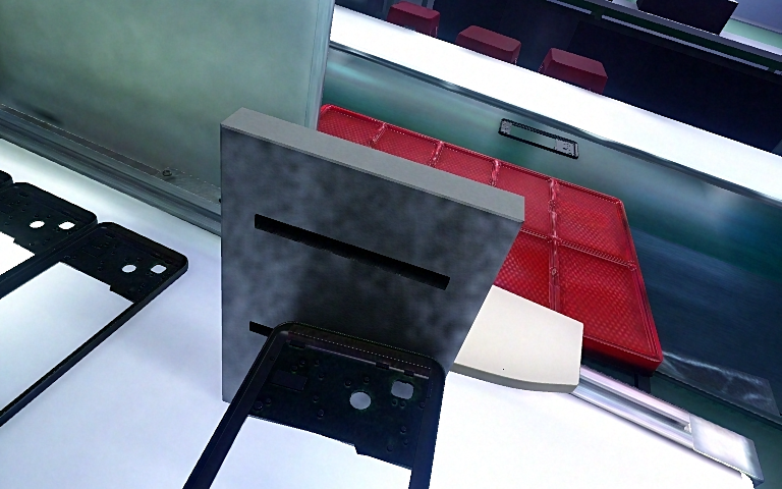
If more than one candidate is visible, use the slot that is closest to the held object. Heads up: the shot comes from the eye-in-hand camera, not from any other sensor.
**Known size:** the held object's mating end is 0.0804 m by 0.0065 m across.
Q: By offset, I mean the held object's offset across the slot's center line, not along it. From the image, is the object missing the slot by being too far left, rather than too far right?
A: No
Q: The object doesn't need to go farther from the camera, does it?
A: Yes, it does.
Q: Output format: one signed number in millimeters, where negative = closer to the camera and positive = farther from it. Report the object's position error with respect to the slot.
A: -17
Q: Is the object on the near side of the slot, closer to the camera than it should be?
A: Yes
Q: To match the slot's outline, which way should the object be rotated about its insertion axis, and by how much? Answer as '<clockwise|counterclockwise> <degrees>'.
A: clockwise 5
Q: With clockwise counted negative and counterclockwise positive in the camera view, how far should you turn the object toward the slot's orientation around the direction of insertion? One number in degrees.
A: -5°
